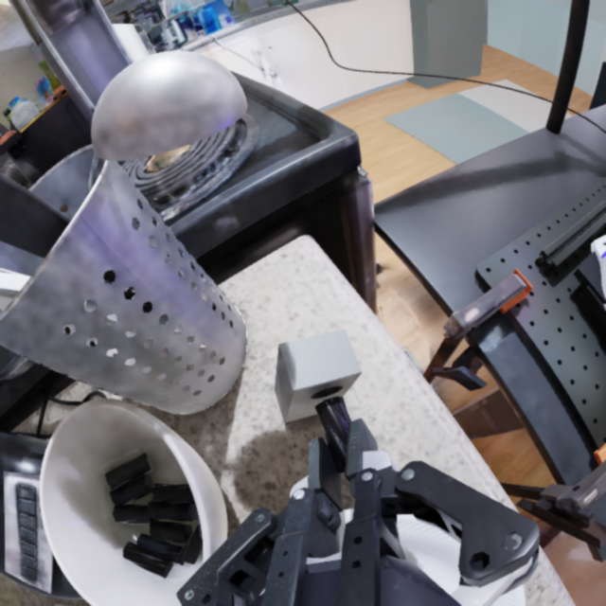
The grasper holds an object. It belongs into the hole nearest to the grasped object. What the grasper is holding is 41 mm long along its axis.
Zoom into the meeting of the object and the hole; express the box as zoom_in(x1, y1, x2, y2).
zoom_in(250, 370, 360, 480)
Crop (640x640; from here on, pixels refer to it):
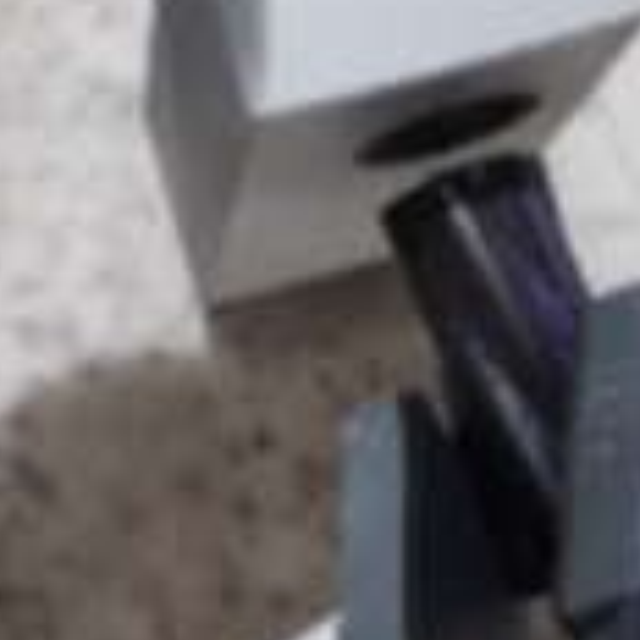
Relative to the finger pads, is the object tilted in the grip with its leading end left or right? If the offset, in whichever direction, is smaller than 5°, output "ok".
ok
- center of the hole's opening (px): (448, 131)
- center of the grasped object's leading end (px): (458, 179)
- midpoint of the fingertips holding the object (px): (554, 422)
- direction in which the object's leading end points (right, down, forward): [-0.29, -0.81, 0.51]
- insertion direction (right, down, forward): [-0.29, -0.81, 0.51]
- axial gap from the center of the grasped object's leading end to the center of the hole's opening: 4.3 mm
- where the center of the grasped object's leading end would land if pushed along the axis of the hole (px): (444, 137)
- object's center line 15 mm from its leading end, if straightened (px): (510, 325)
